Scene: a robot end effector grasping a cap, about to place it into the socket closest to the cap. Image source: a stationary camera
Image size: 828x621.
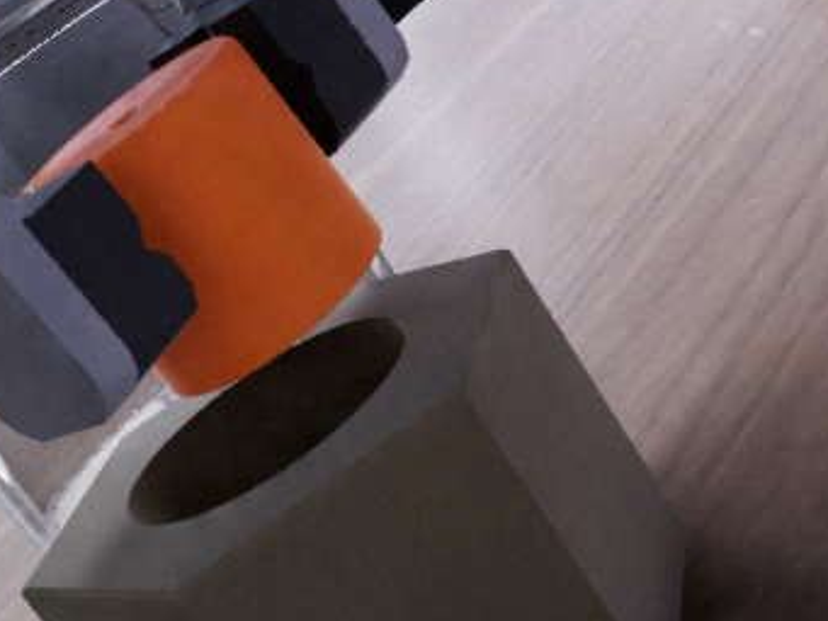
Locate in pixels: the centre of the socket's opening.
(264, 416)

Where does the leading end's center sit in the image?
(274, 307)

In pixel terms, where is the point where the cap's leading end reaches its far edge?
(252, 281)

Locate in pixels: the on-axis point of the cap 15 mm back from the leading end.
(181, 192)

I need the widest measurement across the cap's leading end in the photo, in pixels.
266

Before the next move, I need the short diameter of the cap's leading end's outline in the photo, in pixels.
75

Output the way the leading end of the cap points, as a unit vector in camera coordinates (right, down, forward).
[0.60, 0.74, 0.30]

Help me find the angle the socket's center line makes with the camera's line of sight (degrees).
73

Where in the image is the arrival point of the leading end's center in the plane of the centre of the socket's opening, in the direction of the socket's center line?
(311, 361)

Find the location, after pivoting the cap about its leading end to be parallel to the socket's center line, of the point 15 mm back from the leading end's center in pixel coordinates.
(190, 185)

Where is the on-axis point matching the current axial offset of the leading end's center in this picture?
(225, 361)

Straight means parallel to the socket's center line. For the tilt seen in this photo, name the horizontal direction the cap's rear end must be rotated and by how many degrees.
Right, 4°

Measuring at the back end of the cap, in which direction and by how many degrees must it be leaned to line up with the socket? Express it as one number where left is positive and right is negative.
-4°

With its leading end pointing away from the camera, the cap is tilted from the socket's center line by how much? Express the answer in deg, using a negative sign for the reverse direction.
2

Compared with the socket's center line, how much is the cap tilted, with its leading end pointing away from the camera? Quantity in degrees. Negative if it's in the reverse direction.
2

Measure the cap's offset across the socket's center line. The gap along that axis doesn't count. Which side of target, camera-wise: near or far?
Far.

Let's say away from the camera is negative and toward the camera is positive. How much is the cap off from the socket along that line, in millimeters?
-6.4 mm

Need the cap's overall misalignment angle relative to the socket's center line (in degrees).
5
